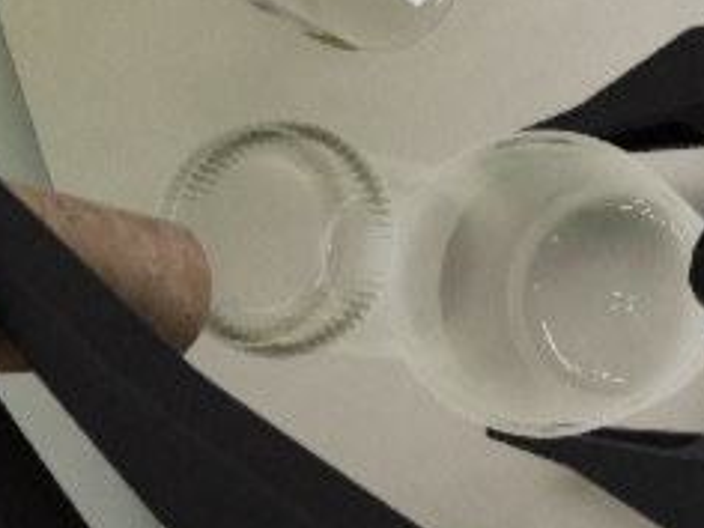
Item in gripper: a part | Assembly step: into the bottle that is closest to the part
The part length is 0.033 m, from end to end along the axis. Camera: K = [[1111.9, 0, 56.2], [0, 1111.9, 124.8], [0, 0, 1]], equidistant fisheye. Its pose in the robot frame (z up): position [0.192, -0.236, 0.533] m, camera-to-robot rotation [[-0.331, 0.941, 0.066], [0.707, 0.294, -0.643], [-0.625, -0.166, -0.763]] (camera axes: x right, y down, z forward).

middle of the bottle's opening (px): [240, 233]
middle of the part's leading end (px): [171, 294]
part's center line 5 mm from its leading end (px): [135, 290]
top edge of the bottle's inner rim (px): [250, 146]
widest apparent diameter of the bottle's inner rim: 175 px
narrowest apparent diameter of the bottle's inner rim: 150 px
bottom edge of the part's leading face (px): [161, 364]
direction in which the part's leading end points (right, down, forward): [0.86, 0.16, 0.48]
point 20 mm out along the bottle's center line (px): [152, 217]
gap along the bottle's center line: 12 mm
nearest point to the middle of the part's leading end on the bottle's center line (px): [190, 224]
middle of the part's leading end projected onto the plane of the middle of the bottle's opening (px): [221, 298]

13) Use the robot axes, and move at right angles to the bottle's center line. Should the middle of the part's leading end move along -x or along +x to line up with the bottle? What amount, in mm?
-x, 9 mm

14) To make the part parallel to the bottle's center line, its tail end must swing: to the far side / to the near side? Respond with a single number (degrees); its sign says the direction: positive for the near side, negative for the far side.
21

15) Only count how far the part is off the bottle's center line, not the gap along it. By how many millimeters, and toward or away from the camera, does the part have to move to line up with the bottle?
1 mm toward the camera.

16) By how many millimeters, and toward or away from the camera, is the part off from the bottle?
1 mm away from the camera.

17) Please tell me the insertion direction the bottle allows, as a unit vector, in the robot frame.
[0.00, 0.00, -1.00]

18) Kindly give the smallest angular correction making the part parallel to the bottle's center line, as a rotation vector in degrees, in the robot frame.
[-20, -6, 0]

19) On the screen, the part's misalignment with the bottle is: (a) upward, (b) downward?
(b) downward

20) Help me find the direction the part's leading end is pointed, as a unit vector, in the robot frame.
[-0.10, 0.35, -0.93]
